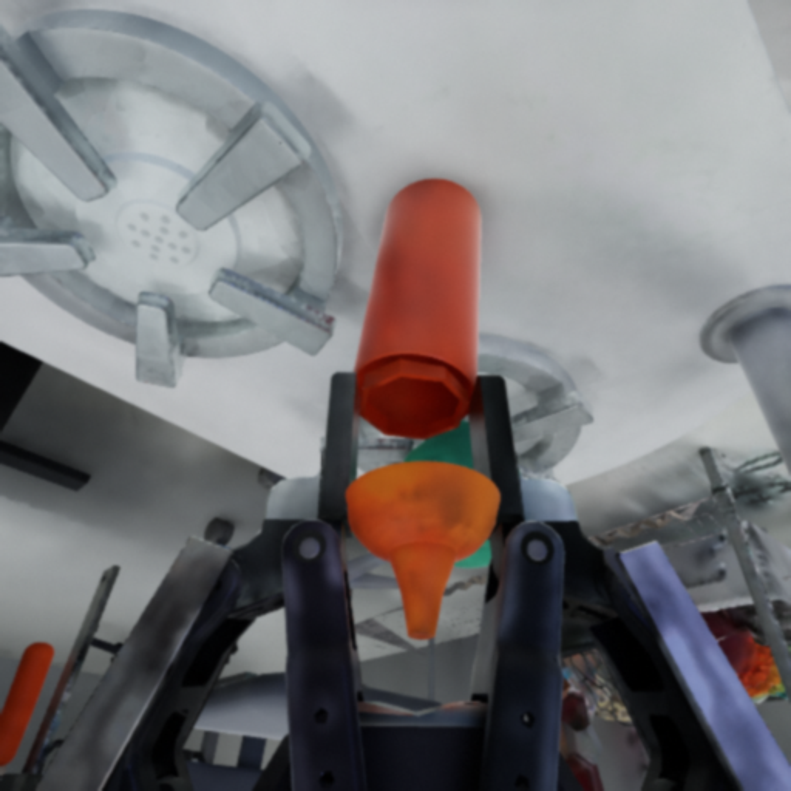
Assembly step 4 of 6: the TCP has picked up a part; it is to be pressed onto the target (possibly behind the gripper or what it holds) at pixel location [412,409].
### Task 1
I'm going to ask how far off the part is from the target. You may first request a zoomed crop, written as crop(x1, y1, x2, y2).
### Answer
crop(160, 240, 590, 670)
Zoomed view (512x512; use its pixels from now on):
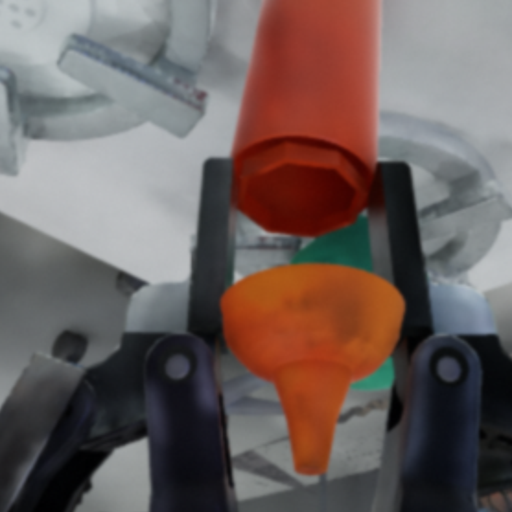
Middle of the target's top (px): (300, 201)
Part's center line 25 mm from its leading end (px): (317, 445)
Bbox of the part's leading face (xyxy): [218, 261, 404, 349]
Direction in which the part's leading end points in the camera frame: [-0.01, -0.77, 0.63]
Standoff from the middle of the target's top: 29 mm
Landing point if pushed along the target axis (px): (312, 193)

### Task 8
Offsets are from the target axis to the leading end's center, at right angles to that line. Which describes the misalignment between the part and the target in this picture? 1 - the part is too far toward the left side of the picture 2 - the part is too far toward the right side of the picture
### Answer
2

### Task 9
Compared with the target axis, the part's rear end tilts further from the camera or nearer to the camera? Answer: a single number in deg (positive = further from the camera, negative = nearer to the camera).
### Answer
-0.5

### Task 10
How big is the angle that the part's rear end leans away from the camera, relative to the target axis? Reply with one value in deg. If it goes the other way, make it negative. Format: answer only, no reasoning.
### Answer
-0.5

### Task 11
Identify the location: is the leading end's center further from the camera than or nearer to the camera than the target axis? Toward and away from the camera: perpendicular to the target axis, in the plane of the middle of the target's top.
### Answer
Nearer

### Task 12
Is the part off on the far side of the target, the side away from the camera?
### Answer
No

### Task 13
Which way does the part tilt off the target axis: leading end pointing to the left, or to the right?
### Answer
Left

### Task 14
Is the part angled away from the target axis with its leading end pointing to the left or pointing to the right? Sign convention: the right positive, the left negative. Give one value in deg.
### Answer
-3.1
